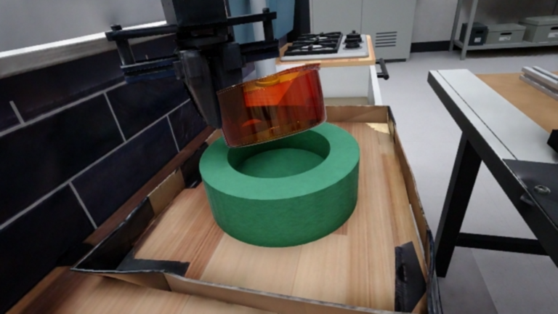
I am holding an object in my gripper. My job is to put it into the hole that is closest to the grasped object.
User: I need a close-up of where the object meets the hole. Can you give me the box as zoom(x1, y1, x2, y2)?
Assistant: zoom(150, 30, 350, 230)
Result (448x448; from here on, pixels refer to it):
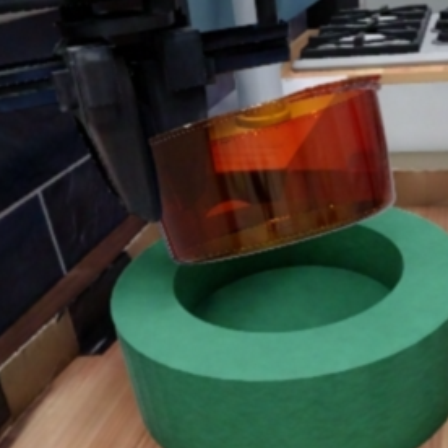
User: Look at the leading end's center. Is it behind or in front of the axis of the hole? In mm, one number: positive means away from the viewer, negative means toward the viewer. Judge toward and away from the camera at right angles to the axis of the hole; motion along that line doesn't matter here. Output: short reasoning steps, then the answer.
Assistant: Leading end at x=284, y=232, hole at x=287, y=266
Gap along the axis ≈ 14.6 mm
Pushed straight in, it lands at x=288, y=270
Its miss has a component of 3.8 px toward the viewer
Scale that way ≈ 1.35 px/mm
Offset = 3.8 / 1.35 = 2.8 mm
=> -2.8
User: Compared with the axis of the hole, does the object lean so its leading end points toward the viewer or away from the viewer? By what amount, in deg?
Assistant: 20° toward
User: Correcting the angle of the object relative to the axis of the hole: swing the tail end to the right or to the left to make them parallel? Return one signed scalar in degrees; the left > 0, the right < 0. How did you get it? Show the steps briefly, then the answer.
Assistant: Leading end at x=284, y=232
30 mm back along its center line: x=261, y=145
If it were straight, that would be at x=274, y=147
The difference has a component of 13.3 px to the left
At about 3.06 px/mm, that's 13.3 / 3.06 = 4.3 mm
Its tail end leans asin(4.3 / 30) = 8° that way, so its leading end points to the right
=> -8
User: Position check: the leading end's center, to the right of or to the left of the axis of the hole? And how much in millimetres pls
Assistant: 0.3 mm right
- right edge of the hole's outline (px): x=401, y=253
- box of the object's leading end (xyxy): [174, 203, 396, 266]
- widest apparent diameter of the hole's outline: 232 px
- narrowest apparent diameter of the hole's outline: 112 px
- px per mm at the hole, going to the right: 2.8
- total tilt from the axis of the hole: 21°
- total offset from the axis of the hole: 2.8 mm
